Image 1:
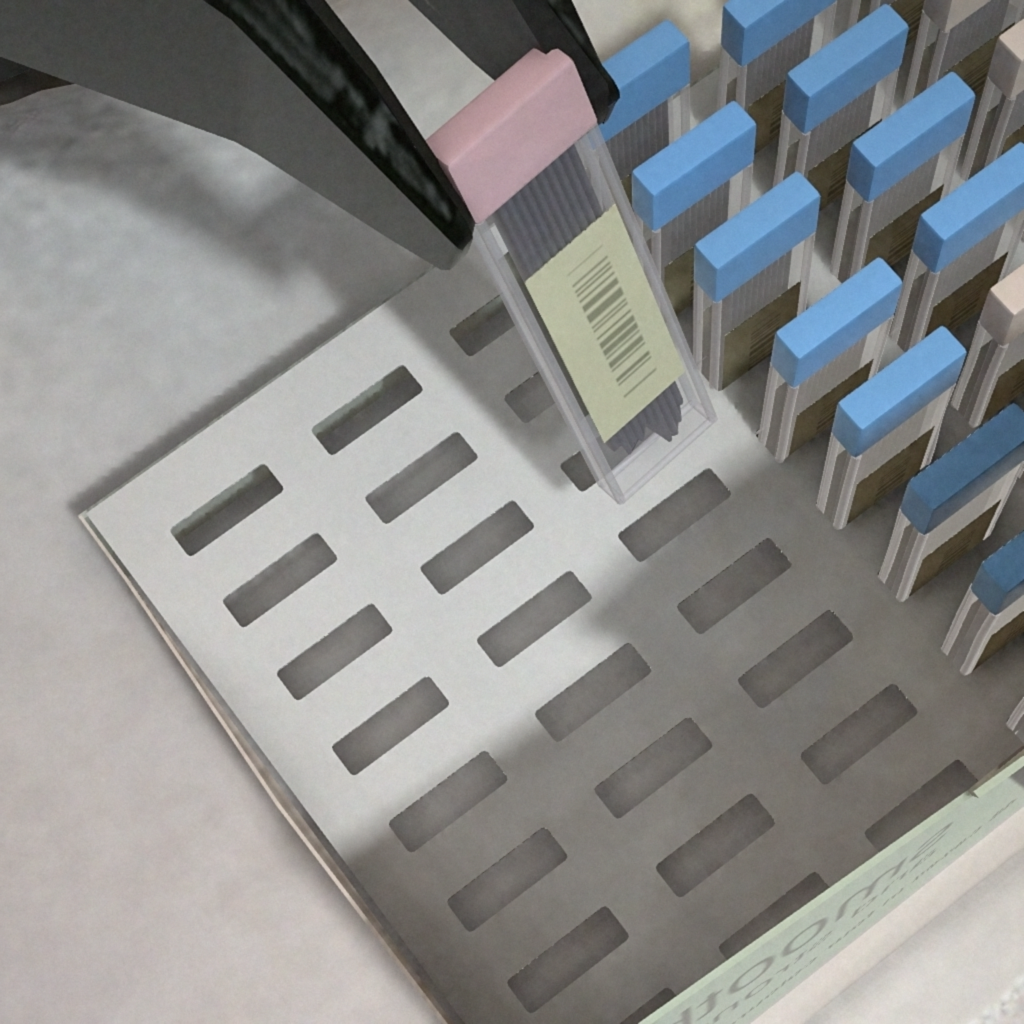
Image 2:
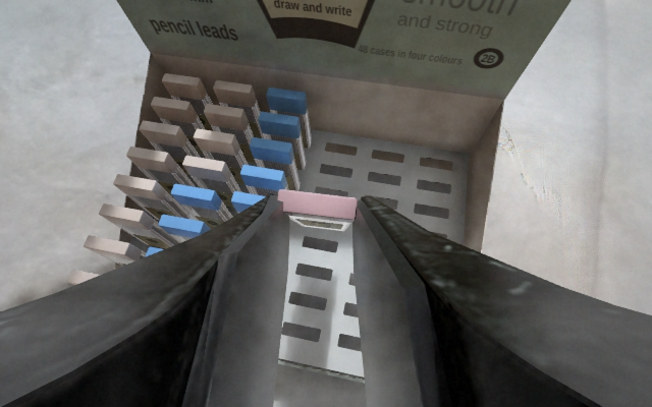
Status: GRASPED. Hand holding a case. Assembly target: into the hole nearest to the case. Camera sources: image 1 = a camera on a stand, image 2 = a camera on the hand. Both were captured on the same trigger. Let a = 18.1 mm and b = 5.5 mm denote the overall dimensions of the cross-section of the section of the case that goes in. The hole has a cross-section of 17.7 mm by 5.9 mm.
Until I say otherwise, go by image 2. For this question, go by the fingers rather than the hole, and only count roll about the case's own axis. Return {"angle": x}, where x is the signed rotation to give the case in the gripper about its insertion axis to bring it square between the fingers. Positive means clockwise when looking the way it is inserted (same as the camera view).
{"angle": -7}
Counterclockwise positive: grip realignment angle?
+7°
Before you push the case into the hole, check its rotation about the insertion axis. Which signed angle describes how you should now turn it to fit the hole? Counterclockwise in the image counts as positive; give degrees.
-4°
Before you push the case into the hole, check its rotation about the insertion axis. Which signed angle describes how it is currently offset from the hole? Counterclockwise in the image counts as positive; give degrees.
+4°
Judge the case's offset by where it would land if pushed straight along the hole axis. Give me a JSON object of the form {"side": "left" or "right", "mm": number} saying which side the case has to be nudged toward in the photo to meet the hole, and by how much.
{"side": "left", "mm": 3.3}
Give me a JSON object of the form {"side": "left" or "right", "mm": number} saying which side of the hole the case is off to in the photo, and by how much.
{"side": "right", "mm": 3.3}
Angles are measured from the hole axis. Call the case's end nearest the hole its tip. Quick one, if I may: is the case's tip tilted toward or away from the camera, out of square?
Away
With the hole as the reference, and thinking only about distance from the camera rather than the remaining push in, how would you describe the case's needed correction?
Further from the camera
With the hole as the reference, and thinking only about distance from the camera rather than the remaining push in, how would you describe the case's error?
Closer to the camera than the target
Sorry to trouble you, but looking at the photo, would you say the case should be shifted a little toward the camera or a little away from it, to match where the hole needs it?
away
